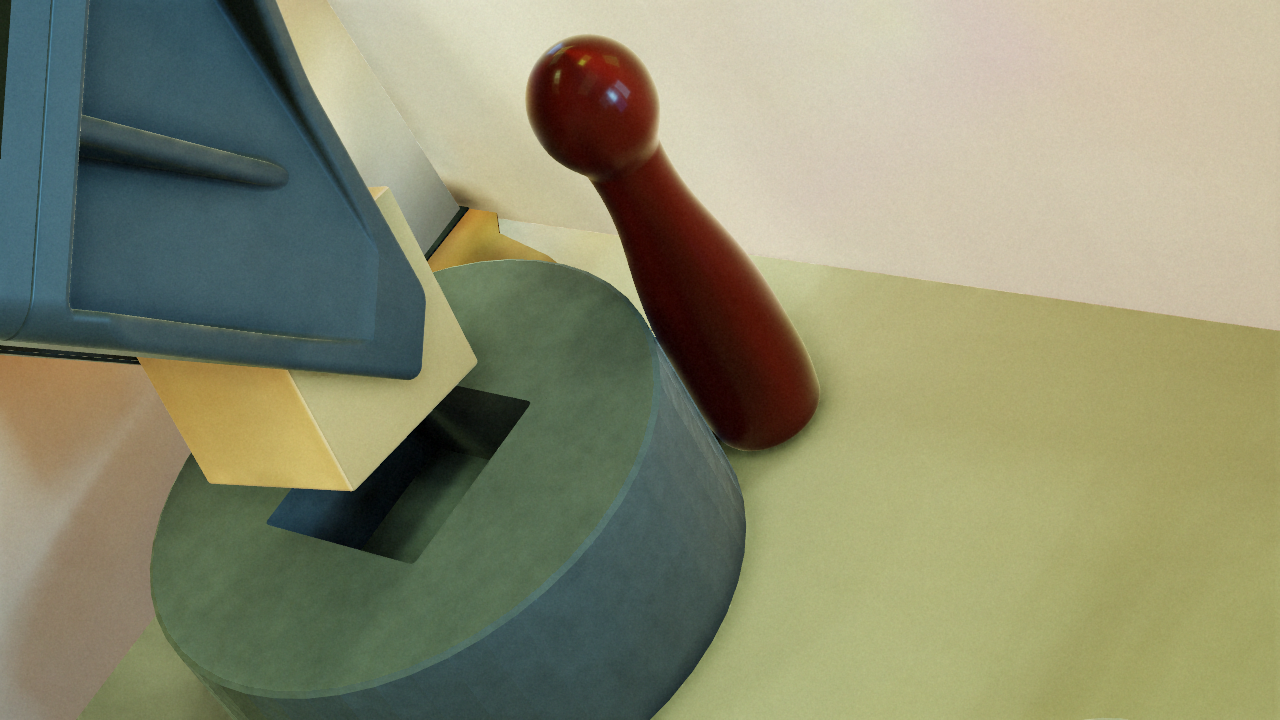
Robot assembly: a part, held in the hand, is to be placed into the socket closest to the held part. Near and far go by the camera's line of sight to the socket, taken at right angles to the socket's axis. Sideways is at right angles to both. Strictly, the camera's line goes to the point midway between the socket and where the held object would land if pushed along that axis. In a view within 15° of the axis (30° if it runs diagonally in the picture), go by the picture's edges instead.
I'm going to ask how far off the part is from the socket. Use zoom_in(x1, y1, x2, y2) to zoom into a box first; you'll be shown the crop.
zoom_in(0, 180, 540, 720)
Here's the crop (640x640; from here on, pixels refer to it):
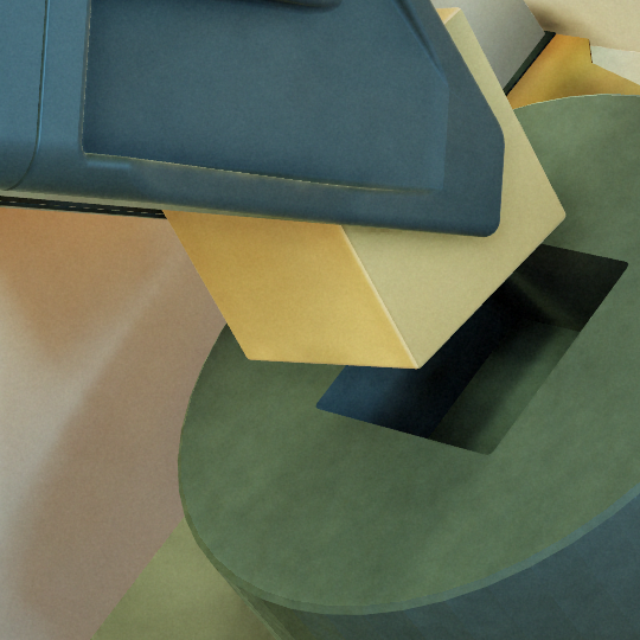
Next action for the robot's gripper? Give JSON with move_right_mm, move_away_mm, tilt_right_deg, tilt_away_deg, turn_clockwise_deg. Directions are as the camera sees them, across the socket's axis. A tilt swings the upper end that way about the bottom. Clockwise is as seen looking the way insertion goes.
{"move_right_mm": 2.8, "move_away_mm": 0.3, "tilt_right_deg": -7, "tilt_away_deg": -11, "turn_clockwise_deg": 5}
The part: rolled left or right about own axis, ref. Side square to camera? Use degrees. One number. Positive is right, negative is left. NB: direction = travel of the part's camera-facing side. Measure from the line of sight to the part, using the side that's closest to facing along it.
36
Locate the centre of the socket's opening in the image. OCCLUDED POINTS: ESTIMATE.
(470, 335)
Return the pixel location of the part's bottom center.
(407, 289)
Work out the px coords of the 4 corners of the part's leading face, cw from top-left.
(246, 361), (396, 214), (569, 216), (420, 371)
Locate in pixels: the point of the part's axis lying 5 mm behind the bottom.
(389, 254)
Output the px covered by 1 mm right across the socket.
8.4
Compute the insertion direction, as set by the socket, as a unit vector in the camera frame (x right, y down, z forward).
[0.41, 0.67, 0.62]
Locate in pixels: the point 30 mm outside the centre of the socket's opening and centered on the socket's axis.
(348, 165)
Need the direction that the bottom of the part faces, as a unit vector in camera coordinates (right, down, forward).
[0.38, 0.81, 0.45]
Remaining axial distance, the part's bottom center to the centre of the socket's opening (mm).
11.3 mm
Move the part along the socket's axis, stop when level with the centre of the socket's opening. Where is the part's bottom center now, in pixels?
(452, 350)
